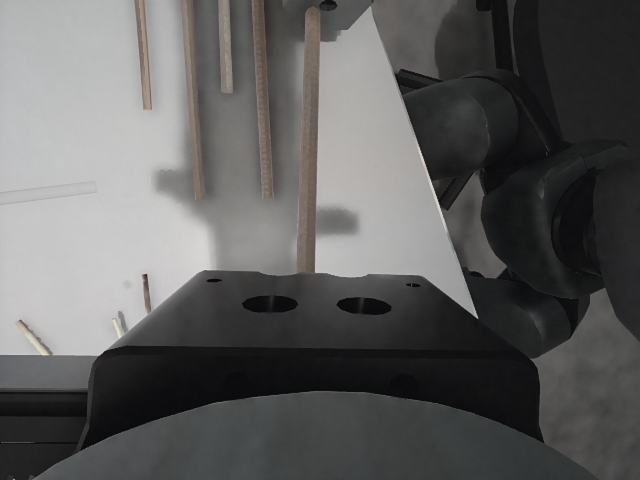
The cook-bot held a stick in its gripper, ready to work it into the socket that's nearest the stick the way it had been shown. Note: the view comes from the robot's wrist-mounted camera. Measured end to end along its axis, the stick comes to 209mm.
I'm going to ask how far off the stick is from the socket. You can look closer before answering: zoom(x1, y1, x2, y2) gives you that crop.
zoom(250, 0, 350, 100)
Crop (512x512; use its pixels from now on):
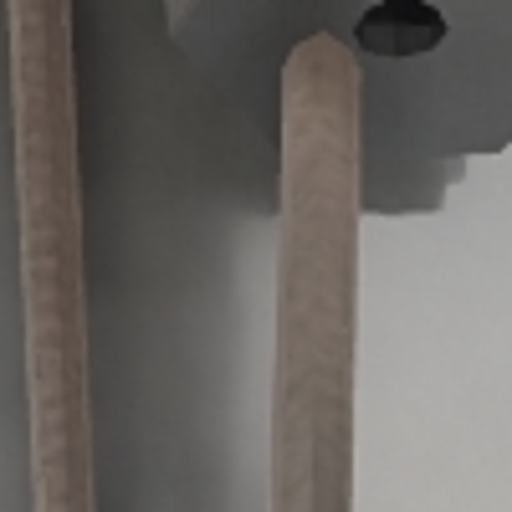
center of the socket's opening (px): (401, 28)
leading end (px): (321, 66)
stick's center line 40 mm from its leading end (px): (312, 412)
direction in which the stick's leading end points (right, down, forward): [0.01, -0.95, 0.31]
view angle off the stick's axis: 40 deg
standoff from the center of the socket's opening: 3 mm
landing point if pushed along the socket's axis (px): (319, 32)
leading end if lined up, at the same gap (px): (403, 63)
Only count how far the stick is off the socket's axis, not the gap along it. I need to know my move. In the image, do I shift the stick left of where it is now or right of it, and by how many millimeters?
Right of it, 8 mm
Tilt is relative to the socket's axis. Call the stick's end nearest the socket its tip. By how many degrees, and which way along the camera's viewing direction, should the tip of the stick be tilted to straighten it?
13° toward the camera
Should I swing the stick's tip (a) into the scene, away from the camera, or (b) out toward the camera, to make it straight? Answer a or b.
b
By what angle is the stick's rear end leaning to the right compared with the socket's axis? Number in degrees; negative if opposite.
-3
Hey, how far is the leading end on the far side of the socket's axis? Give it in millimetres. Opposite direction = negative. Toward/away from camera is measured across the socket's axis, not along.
0
